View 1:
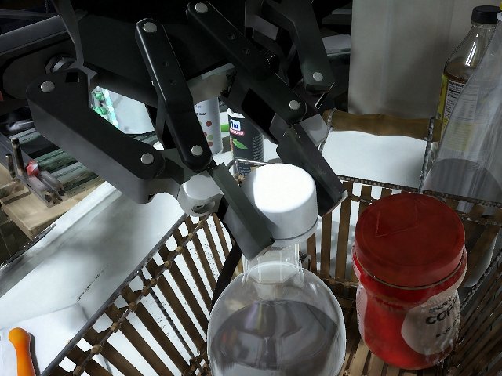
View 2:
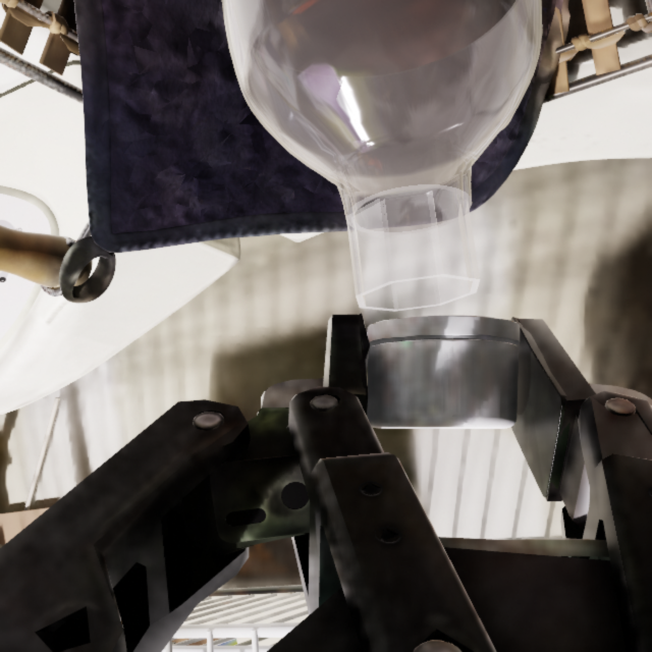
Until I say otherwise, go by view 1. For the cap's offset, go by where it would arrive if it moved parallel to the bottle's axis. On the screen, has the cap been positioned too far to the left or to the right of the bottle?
It has been positioned too far to the right.
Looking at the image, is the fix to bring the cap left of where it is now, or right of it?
The fix is to bring it left.
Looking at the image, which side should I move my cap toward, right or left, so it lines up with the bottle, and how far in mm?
Left, 4.9 mm
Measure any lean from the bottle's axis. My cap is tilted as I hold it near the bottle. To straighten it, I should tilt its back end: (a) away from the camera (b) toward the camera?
a
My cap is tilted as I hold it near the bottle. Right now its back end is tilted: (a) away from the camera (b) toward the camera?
b
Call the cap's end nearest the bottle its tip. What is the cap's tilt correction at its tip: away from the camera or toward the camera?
The tip needs 8° toward the camera.
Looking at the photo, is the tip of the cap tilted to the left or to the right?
To the right.
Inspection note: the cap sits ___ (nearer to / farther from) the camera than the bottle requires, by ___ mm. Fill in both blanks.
Farther from, 0.8 mm
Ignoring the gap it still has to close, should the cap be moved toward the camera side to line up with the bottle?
Yes
